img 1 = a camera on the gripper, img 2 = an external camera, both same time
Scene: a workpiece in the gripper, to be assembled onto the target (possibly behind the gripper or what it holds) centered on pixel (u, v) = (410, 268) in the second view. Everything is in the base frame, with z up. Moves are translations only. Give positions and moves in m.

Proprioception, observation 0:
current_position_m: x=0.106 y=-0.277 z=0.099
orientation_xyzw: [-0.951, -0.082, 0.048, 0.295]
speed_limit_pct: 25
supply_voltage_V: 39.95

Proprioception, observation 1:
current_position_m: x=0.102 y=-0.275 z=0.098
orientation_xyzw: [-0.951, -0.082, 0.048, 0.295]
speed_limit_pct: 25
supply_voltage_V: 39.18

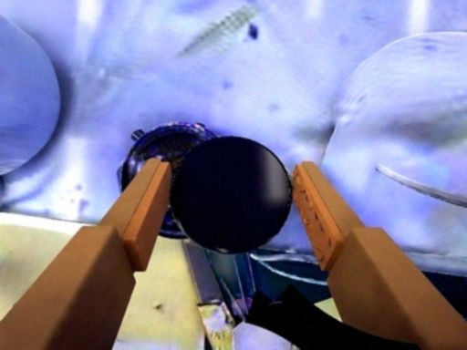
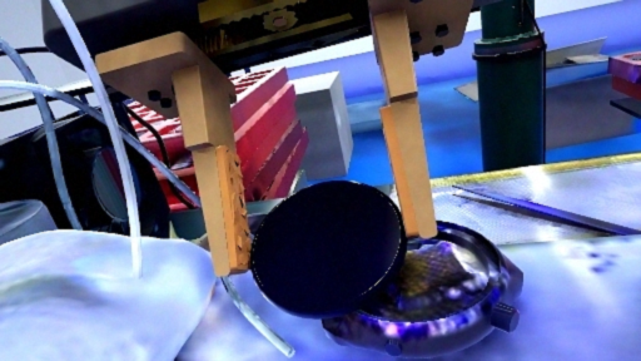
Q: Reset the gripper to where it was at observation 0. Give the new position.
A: x=0.106 y=-0.277 z=0.099

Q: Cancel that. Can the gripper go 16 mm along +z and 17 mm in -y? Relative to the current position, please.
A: x=0.000 y=-0.017 z=0.016
